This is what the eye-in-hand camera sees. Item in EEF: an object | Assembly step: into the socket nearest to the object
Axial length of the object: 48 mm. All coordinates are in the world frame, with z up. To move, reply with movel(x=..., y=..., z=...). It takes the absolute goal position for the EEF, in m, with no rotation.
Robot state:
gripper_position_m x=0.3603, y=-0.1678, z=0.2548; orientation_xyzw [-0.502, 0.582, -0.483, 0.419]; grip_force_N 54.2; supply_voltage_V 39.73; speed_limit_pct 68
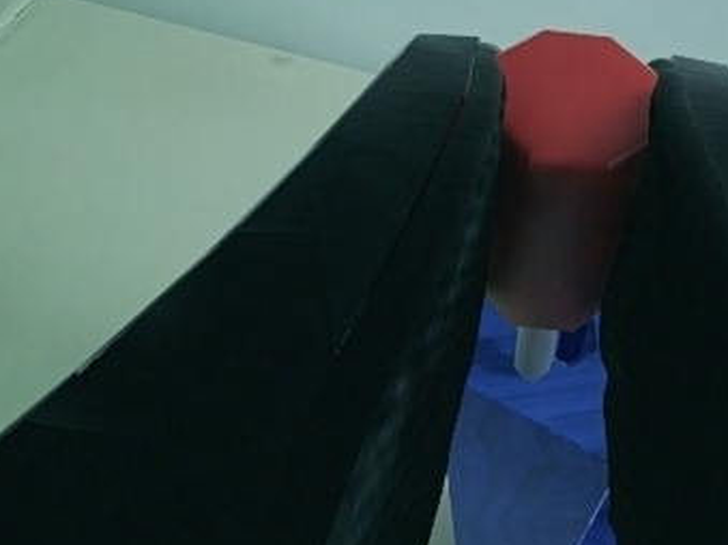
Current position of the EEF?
x=0.3603, y=-0.1678, z=0.2548
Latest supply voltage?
39.73 V
